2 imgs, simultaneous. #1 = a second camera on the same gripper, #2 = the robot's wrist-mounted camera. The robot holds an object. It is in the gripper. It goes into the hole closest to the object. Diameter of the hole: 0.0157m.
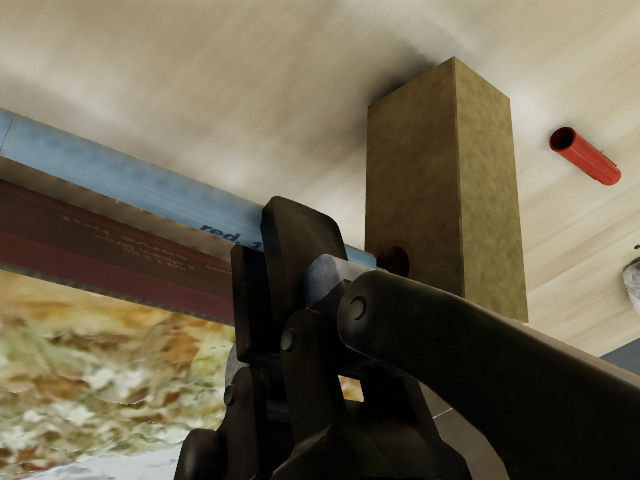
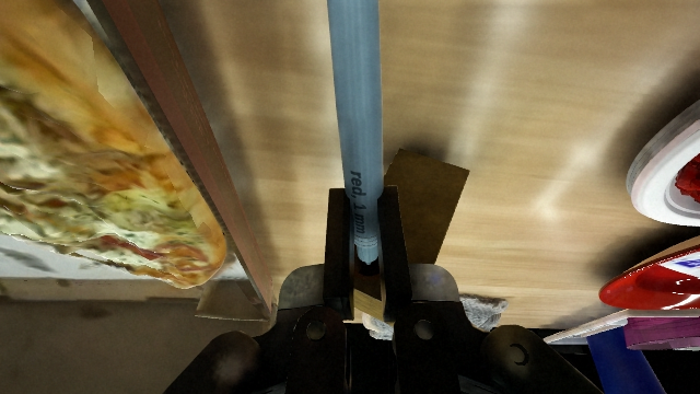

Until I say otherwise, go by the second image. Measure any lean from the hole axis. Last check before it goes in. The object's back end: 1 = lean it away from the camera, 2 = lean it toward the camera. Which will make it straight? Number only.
2

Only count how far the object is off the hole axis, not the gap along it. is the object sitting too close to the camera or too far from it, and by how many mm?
too close to the camera, 2.9 mm
